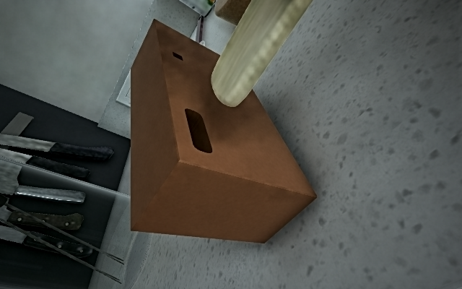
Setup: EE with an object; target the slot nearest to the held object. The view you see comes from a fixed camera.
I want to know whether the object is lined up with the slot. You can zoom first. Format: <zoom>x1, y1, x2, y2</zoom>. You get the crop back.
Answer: <zoom>130, 0, 330, 200</zoom>
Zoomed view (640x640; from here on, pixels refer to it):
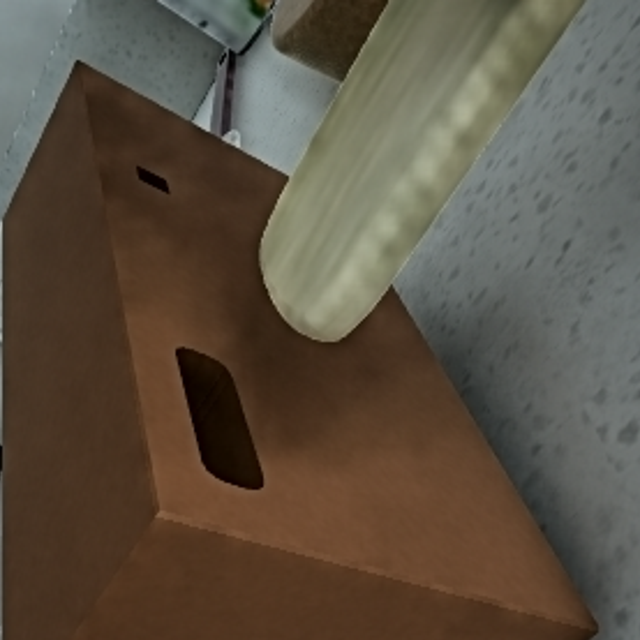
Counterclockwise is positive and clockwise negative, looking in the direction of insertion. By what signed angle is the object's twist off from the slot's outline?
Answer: +2°
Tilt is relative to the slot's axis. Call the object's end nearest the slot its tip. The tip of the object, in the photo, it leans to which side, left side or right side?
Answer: right
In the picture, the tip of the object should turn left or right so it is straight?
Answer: left
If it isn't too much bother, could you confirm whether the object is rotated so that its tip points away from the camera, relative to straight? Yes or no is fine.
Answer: No
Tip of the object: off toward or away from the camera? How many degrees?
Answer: Toward, 2°
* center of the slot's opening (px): (218, 413)
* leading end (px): (285, 310)
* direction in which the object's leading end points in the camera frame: [-0.53, 0.73, 0.42]
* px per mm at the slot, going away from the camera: 4.0
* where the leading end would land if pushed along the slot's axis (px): (214, 415)
